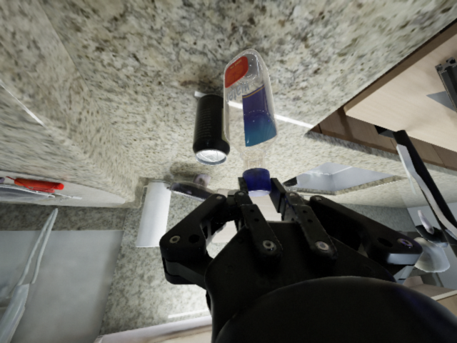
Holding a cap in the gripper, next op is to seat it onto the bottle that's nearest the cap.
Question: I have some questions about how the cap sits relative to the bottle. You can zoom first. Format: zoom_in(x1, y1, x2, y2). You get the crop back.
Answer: zoom_in(200, 120, 300, 220)
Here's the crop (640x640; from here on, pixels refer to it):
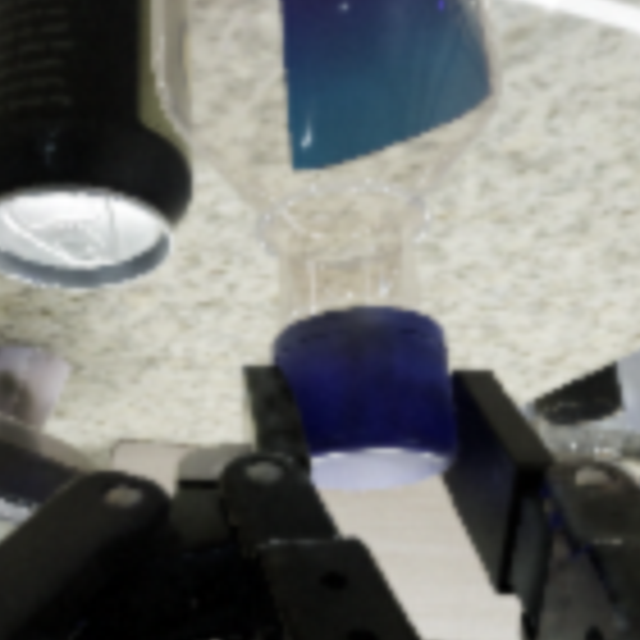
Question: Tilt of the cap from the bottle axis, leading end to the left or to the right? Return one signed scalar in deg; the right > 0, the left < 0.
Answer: 0
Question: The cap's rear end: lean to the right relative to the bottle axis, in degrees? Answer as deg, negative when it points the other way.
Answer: 0
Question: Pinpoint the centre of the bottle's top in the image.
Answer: (351,322)
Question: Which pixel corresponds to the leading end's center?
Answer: (356,343)
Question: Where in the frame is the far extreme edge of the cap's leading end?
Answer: (359,374)
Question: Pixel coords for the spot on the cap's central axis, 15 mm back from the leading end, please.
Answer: (364,423)
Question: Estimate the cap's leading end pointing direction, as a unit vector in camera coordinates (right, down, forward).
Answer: [-0.01, -0.91, 0.42]
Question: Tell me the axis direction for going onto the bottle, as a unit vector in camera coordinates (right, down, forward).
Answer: [-0.01, -0.92, 0.39]
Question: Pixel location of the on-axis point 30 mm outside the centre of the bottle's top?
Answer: (365,486)
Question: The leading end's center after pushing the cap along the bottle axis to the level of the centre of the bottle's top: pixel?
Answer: (354,321)
